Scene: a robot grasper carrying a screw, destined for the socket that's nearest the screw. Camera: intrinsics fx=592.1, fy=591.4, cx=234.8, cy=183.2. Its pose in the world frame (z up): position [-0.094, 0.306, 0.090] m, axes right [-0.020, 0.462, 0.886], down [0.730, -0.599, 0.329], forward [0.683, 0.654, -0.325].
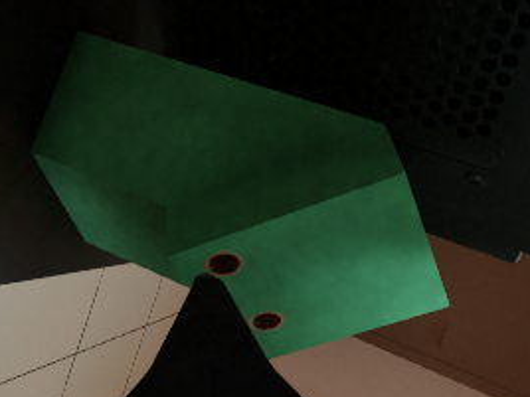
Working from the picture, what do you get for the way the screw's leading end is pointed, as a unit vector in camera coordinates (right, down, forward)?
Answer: [-0.05, -0.40, 0.91]
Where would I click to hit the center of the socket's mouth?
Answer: [223, 264]
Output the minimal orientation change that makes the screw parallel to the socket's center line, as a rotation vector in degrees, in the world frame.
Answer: [-1, 10, 16]
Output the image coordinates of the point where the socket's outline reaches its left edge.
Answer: [207, 265]
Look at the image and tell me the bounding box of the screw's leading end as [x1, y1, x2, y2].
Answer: [193, 271, 217, 291]
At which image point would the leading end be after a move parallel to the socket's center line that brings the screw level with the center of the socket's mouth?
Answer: [205, 271]
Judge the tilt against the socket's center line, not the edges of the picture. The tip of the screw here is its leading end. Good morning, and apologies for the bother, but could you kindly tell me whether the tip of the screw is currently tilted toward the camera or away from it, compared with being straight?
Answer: Away
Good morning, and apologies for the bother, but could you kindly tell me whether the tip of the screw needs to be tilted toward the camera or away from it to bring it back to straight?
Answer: Toward
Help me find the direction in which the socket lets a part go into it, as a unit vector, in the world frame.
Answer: [0.00, 0.85, -0.52]
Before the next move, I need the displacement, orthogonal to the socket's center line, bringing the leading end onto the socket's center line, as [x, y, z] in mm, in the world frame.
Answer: [-2.0, 2.0, 3.2]
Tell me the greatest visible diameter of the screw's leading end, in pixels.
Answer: 24 px
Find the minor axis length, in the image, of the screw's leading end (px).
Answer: 20 px
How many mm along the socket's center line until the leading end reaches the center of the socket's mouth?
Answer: 2.6 mm
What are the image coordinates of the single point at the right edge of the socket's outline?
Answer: [240, 263]
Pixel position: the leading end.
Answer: [205, 281]
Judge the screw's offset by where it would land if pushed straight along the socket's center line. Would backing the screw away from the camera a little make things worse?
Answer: Yes
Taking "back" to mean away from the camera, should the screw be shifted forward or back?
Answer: forward
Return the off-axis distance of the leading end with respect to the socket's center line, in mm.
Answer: 4.3 mm
